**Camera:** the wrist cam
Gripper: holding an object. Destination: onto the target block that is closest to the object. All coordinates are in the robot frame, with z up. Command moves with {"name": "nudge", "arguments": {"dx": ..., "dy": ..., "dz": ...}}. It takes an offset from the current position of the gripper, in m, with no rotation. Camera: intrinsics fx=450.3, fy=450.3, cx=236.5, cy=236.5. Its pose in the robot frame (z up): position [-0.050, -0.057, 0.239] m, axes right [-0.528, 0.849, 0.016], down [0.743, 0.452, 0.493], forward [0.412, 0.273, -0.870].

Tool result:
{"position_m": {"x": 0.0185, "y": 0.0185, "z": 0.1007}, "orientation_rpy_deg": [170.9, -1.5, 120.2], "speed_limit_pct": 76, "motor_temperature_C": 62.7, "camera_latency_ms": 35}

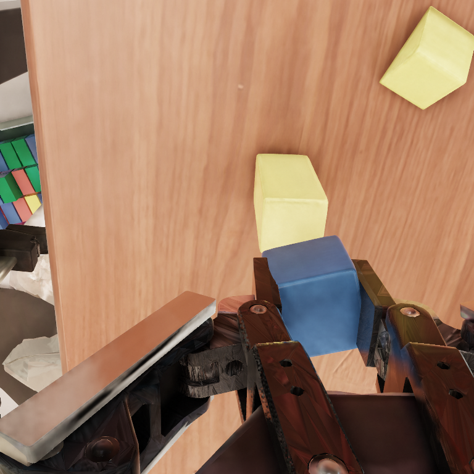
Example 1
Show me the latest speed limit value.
76%
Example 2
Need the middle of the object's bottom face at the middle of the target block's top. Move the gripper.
{"name": "nudge", "arguments": {"dx": -0.0017, "dy": -0.0017, "dz": -0.0341}}
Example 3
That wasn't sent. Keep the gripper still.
{"name": "nudge", "arguments": {"dx": 0.0000, "dy": 0.0000, "dz": 0.0000}}
